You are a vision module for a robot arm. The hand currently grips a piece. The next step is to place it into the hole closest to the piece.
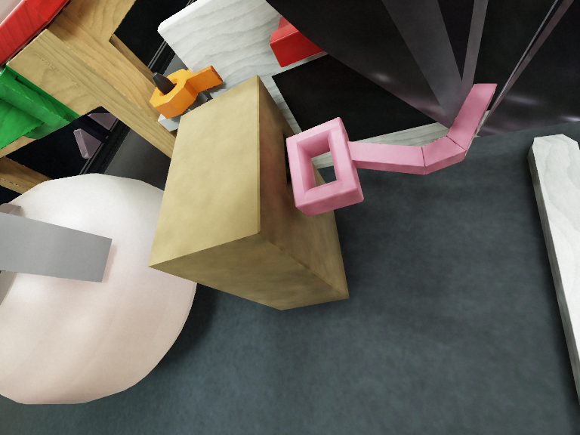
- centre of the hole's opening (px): (291, 166)
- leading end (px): (295, 177)
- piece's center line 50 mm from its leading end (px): (439, 127)
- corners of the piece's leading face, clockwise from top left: (284, 137), (296, 153), (307, 218), (294, 208)
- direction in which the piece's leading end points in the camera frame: [-0.90, 0.26, 0.35]
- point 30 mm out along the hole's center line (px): (359, 140)
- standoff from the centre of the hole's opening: 4 mm
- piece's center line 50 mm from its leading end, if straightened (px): (438, 125)
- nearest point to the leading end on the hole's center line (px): (300, 163)
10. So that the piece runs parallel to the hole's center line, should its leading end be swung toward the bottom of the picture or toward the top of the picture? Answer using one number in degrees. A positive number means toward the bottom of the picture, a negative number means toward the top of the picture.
1
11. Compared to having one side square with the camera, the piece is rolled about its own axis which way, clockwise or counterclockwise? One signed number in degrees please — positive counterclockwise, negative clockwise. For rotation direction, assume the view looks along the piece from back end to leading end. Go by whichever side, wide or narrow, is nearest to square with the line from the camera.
-32
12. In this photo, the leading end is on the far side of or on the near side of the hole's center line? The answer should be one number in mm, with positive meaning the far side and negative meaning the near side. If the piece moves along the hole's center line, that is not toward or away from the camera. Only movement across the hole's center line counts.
-15
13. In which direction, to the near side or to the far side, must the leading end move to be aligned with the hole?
far side
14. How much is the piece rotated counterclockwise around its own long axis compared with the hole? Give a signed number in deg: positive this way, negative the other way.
9
